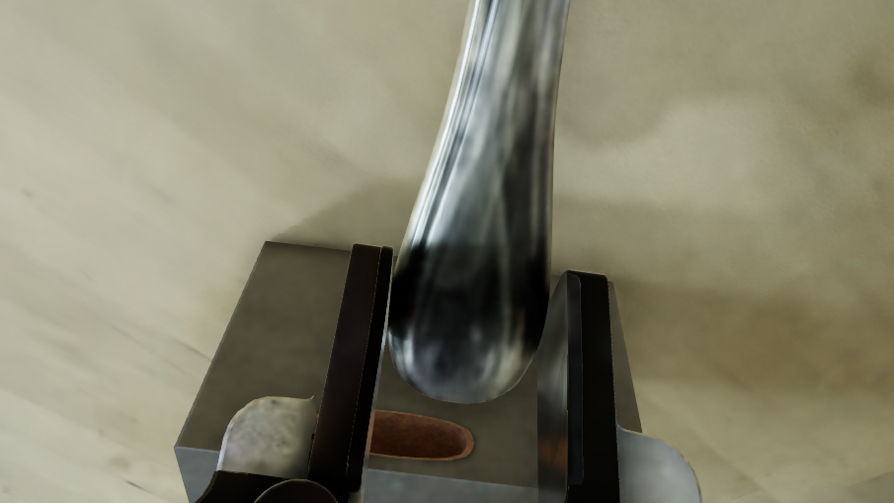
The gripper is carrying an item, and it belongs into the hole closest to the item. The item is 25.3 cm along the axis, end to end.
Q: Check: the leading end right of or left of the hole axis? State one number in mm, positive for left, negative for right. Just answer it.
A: -11.2

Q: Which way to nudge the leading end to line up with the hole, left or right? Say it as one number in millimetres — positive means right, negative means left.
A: -11.2

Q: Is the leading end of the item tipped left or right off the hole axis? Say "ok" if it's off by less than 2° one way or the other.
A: ok

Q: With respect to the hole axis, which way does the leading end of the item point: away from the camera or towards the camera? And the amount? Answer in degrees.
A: towards, 7°

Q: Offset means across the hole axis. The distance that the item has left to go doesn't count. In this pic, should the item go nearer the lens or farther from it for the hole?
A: Farther

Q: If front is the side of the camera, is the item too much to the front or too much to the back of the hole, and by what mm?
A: Too much to the front, 1.7 mm.
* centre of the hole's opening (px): (392,433)
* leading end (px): (451,398)
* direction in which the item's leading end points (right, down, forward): [-0.12, 0.84, 0.53]
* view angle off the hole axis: 34°
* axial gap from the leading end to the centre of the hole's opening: 16.6 mm
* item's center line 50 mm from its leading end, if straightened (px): (486,188)
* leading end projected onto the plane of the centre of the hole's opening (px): (443,446)
